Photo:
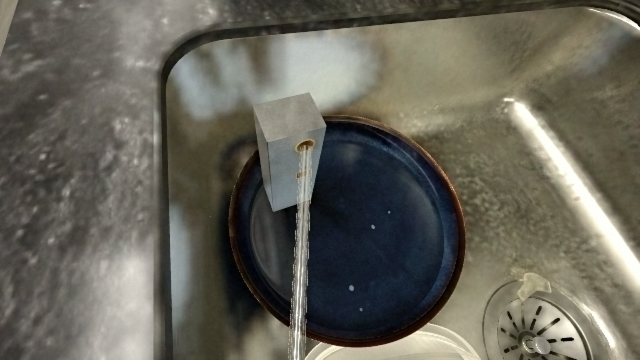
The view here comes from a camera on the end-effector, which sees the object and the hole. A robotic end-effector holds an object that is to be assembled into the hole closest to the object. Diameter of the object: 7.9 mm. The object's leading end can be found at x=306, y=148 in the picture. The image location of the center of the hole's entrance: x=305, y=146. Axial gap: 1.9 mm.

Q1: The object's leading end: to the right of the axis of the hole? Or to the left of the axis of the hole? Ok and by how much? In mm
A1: Right, 0.2 mm
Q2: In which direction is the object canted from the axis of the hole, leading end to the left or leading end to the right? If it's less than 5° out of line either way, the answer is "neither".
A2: Right
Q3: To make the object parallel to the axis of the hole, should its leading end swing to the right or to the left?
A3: Left
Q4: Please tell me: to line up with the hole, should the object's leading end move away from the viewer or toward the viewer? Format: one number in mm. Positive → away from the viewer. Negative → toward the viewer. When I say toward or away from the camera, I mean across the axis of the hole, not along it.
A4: 0.4
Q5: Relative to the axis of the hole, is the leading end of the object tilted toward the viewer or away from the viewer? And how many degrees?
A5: Away, 6°
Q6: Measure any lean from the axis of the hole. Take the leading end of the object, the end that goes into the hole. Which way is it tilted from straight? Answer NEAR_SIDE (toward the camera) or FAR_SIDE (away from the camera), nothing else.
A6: FAR_SIDE
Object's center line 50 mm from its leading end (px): x=302, y=221
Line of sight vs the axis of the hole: 60°
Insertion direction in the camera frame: [-0.38, -0.84, 0.39]
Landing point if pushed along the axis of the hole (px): x=305, y=145
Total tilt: 24°
